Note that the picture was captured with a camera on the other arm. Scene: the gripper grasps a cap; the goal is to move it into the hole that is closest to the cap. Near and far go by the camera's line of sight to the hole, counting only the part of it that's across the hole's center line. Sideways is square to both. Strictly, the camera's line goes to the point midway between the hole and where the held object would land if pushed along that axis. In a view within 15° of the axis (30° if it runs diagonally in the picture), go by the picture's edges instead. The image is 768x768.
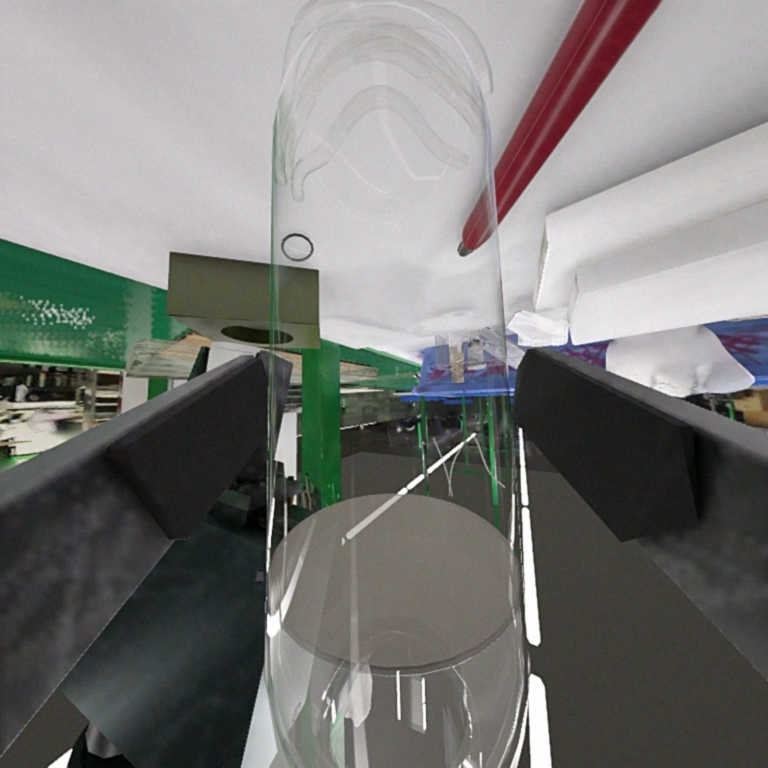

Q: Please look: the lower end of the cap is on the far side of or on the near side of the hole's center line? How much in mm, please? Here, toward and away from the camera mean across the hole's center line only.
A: Unclear from this view: somewhere between 5 mm to the near side and 6 mm to the far side. I'd look again from closer, or from another side.

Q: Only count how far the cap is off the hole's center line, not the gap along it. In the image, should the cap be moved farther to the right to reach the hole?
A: Yes

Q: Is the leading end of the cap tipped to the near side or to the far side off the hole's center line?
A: Near side

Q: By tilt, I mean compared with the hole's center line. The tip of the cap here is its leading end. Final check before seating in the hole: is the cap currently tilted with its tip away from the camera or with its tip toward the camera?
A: It is tilted with its tip 5° toward the camera.
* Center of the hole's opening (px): [259, 336]
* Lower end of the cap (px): [248, 349]
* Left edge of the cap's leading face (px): [211, 342]
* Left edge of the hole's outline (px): [220, 332]
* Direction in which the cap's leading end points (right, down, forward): [0.12, -0.99, 0.06]
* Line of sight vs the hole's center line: 75°
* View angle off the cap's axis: 83°
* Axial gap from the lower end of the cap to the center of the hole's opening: 10 mm
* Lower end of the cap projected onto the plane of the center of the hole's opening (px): [248, 334]
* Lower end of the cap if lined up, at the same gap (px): [259, 351]
